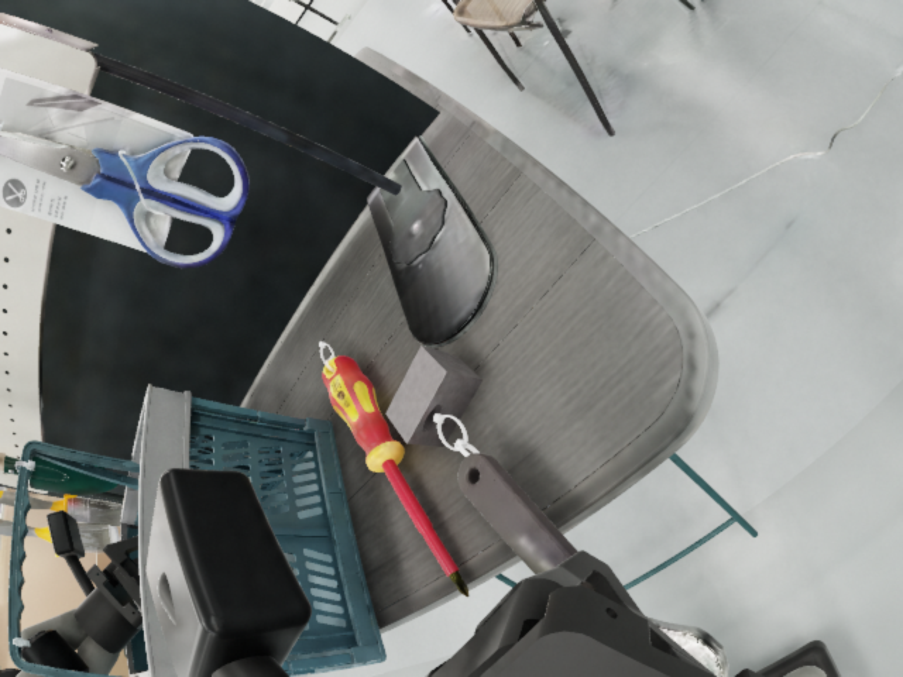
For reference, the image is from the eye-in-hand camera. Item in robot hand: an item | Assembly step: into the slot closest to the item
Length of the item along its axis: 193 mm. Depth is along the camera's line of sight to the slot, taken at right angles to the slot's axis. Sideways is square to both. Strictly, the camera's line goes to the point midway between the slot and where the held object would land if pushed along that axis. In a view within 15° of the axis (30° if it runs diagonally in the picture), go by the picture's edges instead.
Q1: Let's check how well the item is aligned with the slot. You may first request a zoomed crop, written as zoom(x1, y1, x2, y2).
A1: zoom(350, 370, 500, 520)
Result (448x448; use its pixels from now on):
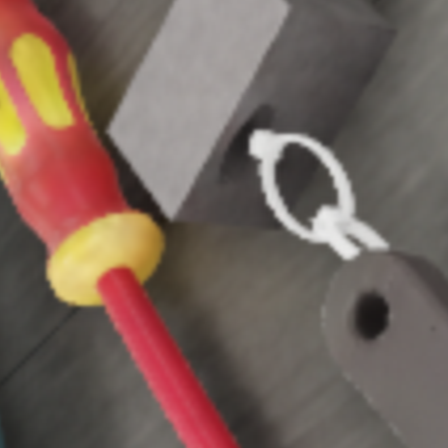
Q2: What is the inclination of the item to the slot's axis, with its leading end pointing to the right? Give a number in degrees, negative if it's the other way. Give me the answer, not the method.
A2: -1
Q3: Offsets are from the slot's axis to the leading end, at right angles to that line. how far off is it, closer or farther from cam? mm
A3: closer, 2.0 mm
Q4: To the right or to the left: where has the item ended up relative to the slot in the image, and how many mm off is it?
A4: To the right, 2.7 mm
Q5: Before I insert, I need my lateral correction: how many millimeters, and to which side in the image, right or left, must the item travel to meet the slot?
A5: 2.7 mm, left
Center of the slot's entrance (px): [246, 144]
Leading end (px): [257, 133]
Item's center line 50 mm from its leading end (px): [417, 311]
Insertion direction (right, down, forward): [-0.51, -0.46, 0.73]
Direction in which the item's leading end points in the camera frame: [-0.51, -0.44, 0.74]
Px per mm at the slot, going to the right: 5.5
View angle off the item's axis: 48°
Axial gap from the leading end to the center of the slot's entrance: 1.3 mm
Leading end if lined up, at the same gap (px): [250, 148]
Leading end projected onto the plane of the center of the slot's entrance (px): [254, 129]
